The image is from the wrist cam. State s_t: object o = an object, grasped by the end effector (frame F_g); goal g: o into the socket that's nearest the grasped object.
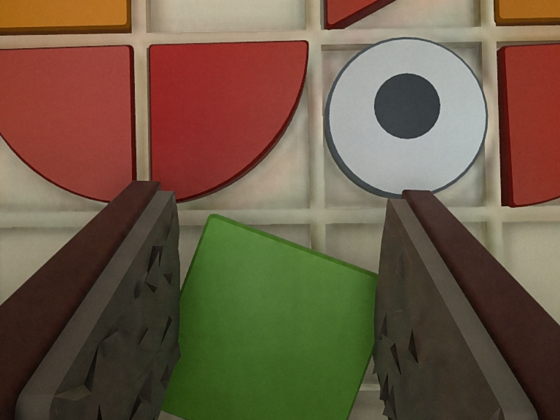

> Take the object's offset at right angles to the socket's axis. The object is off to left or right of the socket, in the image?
Right
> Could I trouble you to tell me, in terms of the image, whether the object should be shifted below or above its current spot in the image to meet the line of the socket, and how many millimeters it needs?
Above, 1.7 mm
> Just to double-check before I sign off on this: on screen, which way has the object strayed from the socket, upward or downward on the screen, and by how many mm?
Downward, 1.7 mm
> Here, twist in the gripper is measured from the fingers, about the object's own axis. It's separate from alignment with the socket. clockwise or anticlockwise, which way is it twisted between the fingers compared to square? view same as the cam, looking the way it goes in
clockwise
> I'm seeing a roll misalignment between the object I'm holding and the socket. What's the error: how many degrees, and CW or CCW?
21° CW
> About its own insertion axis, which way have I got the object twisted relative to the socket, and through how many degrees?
Clockwise, through 21 degrees.
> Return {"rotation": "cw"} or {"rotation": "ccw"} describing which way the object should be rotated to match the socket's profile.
{"rotation": "ccw"}
